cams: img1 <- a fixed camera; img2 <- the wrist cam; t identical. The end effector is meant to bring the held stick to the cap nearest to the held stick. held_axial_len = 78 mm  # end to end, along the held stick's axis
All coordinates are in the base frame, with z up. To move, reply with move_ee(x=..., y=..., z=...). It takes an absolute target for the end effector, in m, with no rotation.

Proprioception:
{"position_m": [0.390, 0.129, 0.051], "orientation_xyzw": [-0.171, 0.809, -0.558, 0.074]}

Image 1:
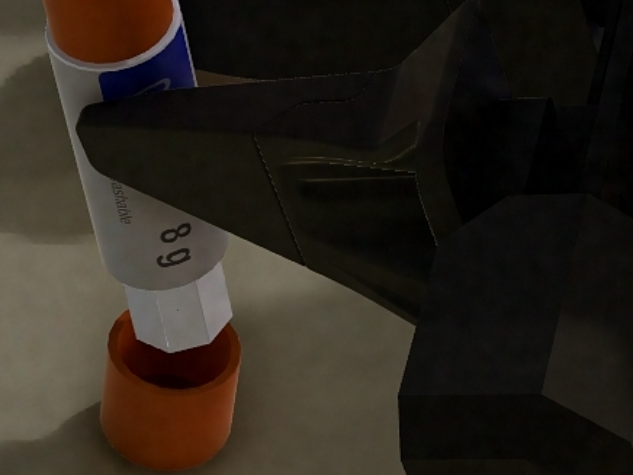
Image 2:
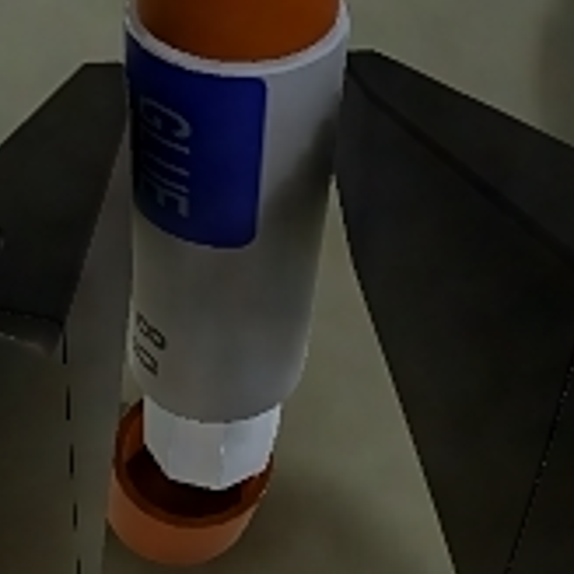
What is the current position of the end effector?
[0.390, 0.129, 0.051]
